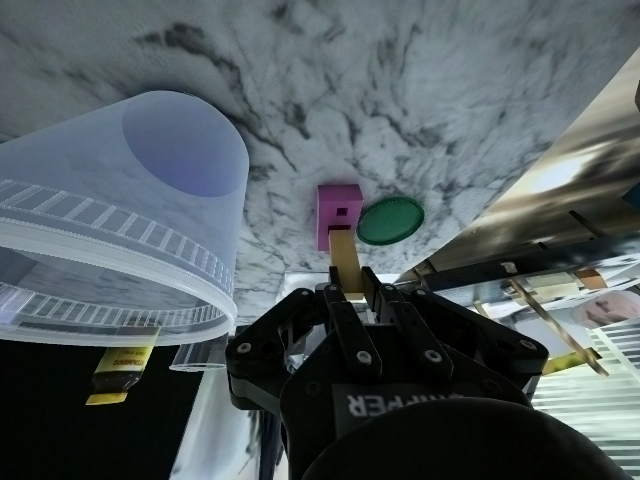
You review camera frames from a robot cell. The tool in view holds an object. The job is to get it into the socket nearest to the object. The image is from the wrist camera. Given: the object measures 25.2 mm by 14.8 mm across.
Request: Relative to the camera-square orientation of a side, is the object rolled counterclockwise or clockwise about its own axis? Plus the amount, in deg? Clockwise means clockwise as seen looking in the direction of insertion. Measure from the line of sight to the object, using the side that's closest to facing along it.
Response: clockwise, 11.1°

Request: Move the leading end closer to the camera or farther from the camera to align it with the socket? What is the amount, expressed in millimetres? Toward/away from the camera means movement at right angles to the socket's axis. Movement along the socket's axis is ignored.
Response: farther, 1.6 mm

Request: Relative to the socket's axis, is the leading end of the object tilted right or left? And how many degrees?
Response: right, 0.8°

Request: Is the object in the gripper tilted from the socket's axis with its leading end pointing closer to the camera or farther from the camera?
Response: farther

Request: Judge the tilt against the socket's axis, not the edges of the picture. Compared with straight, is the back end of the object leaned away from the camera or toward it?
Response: Toward the camera
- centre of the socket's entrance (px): (339, 229)
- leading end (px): (340, 234)
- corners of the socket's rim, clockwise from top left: (328, 225), (351, 224), (349, 233), (327, 234)
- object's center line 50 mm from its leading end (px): (346, 272)
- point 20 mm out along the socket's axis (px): (341, 243)
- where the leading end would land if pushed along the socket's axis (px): (339, 228)
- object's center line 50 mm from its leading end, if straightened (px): (347, 274)
